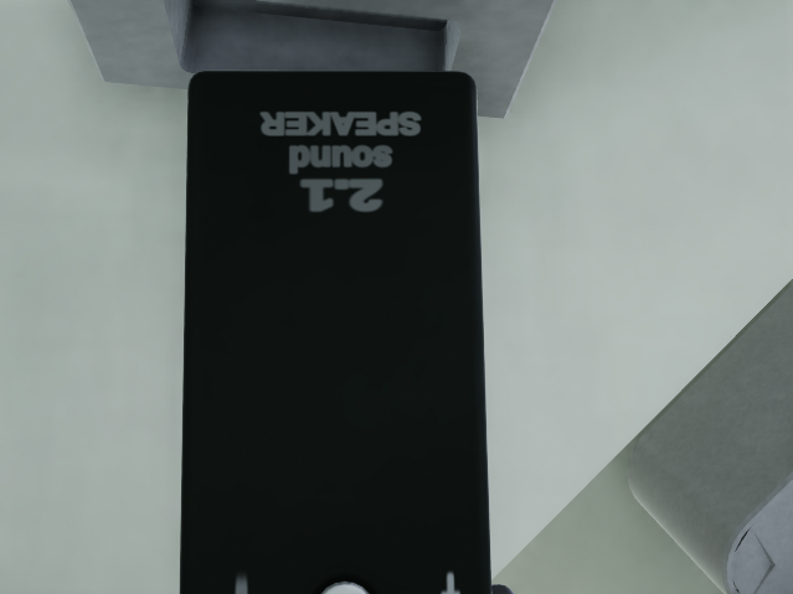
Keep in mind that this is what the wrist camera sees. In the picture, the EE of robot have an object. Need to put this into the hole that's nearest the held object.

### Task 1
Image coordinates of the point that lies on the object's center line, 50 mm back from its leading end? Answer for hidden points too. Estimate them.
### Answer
(337, 432)
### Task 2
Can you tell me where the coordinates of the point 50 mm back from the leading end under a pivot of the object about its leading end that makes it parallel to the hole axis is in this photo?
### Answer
(309, 427)
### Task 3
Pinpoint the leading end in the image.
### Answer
(334, 88)
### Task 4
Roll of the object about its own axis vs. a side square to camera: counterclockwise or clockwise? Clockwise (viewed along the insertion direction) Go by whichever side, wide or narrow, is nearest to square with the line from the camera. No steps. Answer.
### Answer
Counterclockwise
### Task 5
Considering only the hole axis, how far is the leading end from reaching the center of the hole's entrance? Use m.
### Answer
0.010 m
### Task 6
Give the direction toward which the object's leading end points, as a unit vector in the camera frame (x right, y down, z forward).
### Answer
[-0.02, -0.99, 0.12]
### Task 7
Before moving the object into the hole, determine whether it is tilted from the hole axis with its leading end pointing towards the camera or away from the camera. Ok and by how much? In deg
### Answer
Towards, 13 deg
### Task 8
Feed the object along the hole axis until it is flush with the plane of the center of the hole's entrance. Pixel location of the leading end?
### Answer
(339, 31)
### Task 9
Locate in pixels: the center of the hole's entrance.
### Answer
(314, 48)
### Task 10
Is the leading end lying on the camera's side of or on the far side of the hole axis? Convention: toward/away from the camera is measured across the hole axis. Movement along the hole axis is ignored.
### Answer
Camera's side
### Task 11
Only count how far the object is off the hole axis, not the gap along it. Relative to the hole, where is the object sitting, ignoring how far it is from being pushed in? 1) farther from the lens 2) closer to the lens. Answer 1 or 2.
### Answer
2
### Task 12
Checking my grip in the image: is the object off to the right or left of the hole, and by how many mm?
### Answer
Right, 4 mm
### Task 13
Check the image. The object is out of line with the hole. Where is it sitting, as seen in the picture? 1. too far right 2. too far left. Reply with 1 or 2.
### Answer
1
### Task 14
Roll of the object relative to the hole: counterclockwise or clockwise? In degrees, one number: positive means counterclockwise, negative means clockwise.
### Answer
3
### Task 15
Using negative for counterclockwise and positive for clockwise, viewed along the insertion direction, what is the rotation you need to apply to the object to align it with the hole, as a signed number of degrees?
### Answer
+3°
